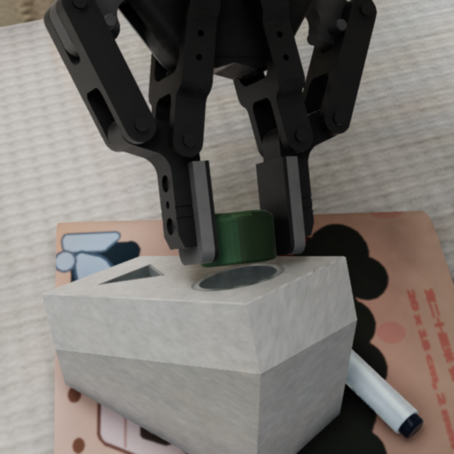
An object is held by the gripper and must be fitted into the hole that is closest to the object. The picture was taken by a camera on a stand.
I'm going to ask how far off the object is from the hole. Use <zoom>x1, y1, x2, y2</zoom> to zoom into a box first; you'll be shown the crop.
<zoom>170, 150, 330, 310</zoom>
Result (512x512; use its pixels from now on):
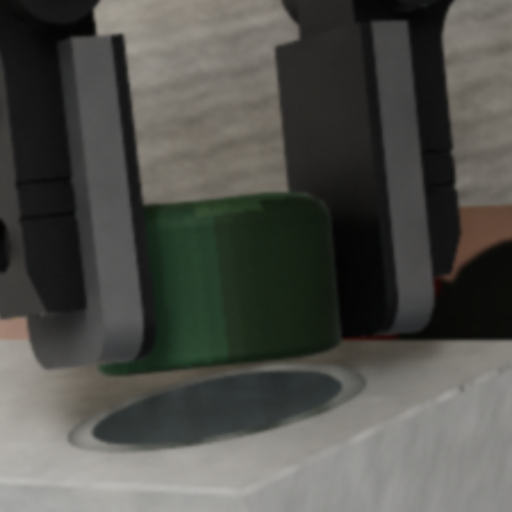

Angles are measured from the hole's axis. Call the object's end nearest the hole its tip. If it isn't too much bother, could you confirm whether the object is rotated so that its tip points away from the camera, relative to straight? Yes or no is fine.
No

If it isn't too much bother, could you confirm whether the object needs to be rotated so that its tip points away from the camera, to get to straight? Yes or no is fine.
Yes

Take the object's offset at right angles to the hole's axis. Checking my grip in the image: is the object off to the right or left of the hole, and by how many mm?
Right, 1.5 mm

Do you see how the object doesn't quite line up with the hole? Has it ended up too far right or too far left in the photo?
It's ended up too far right.
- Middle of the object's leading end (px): (222, 364)
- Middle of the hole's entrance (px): (218, 406)
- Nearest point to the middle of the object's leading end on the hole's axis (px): (210, 366)
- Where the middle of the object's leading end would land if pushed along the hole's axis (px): (230, 404)
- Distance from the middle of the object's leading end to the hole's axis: 1.6 mm
